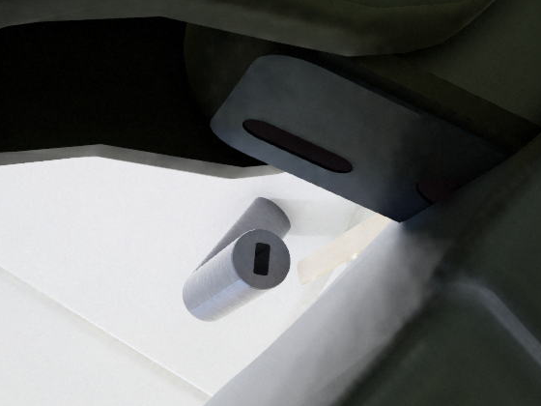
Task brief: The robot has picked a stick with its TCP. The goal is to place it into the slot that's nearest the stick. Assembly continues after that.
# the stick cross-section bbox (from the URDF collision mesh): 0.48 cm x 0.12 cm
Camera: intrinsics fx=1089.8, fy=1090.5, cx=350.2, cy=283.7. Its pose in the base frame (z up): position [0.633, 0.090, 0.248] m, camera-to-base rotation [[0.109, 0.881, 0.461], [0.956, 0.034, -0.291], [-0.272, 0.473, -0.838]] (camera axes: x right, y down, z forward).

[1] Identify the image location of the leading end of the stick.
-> (300, 273)

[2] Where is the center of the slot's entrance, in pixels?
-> (261, 259)

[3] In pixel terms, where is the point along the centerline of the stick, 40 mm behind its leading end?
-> (372, 231)

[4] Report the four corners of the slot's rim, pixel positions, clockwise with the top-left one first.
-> (256, 241), (270, 244), (267, 276), (253, 273)

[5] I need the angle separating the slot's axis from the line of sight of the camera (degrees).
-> 23°

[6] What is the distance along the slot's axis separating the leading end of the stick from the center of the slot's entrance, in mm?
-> 2.5 mm

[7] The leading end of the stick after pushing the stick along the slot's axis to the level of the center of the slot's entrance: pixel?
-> (296, 276)

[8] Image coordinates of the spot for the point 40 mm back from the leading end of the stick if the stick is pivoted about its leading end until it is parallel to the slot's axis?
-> (384, 225)

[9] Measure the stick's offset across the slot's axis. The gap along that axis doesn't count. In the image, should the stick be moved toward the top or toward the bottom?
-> Top

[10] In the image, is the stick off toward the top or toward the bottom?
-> Bottom

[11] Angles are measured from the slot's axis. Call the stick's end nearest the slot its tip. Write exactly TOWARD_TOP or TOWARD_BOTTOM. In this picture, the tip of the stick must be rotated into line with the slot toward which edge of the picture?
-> TOWARD_BOTTOM

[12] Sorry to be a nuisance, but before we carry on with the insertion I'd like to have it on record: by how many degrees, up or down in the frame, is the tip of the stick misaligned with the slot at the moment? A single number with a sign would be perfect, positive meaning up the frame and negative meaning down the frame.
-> +2°

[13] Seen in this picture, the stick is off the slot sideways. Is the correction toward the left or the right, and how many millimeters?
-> Toward the left, 7.4 mm

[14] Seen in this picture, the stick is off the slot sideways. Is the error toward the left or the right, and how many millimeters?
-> Toward the right, 7.4 mm

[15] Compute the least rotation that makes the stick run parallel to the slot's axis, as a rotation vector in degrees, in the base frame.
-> [-3, -2, -1]

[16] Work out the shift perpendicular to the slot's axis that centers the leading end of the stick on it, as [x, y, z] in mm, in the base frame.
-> [-4.8, -6.0, 2.1]

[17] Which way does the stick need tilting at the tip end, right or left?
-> Left

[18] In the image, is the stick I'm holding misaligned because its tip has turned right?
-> Yes

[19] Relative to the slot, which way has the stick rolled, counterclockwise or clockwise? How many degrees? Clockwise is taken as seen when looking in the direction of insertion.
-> Counterclockwise, 13°
